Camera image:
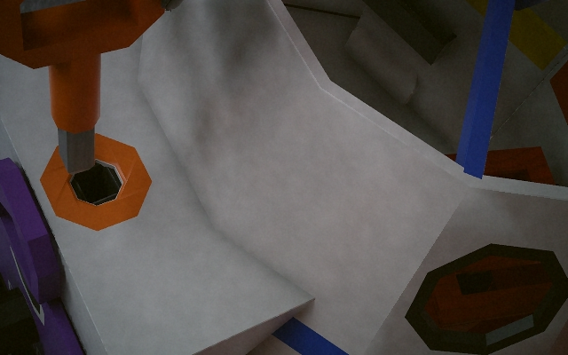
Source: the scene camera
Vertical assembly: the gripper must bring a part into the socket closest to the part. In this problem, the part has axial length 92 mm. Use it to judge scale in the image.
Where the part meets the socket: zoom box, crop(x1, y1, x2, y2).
crop(0, 60, 210, 270)
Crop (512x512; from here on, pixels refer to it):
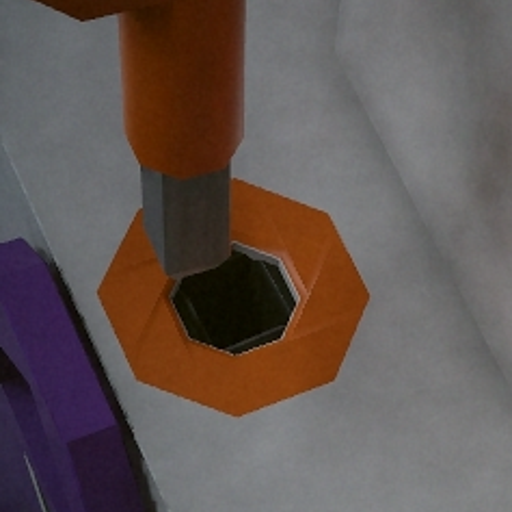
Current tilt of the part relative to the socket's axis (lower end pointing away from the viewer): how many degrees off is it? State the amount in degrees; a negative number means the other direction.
-9
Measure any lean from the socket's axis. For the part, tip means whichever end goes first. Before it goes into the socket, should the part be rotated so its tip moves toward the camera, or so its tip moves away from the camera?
It should be rotated so its tip moves away from the camera.
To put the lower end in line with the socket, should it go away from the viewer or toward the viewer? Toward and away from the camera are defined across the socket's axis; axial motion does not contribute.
away
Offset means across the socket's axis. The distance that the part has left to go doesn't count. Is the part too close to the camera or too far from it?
Too close
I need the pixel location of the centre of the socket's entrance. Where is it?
(235,294)
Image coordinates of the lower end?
(187,256)
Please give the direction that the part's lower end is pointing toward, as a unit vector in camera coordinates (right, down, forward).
[-0.18, 0.60, 0.78]
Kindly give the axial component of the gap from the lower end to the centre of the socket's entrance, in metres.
0.018 m
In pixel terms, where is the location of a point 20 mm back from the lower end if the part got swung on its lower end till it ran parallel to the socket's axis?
(192,172)
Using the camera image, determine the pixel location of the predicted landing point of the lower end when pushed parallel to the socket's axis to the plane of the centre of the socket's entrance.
(182,324)
